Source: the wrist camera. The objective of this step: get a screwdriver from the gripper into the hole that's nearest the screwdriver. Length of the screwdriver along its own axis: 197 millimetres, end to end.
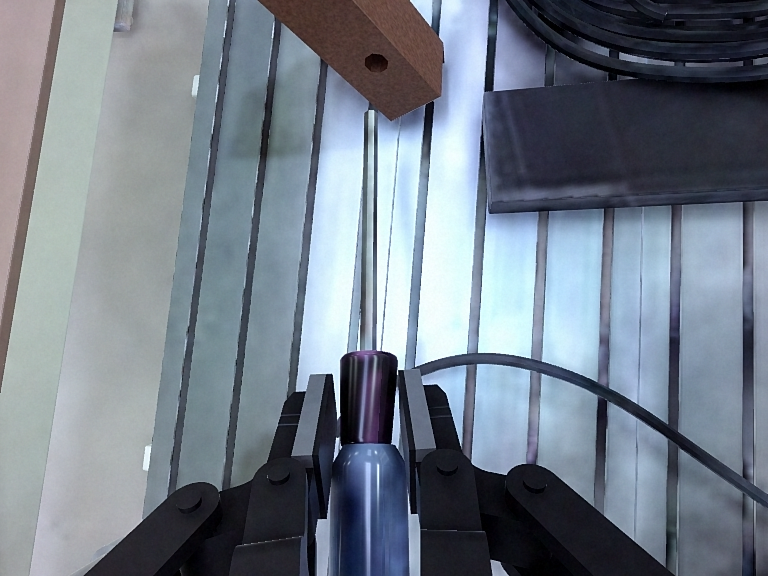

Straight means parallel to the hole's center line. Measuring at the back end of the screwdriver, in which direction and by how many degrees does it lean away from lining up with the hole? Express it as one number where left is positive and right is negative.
-4.2°

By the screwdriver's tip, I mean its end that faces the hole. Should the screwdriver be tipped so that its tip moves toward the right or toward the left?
Its tip should move toward the right.

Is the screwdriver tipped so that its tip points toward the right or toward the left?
Its tip points toward the left.

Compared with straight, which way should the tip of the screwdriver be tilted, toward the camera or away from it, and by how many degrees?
Toward the camera, 2.0°

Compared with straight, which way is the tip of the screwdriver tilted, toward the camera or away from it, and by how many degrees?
Away from the camera, 2.0°
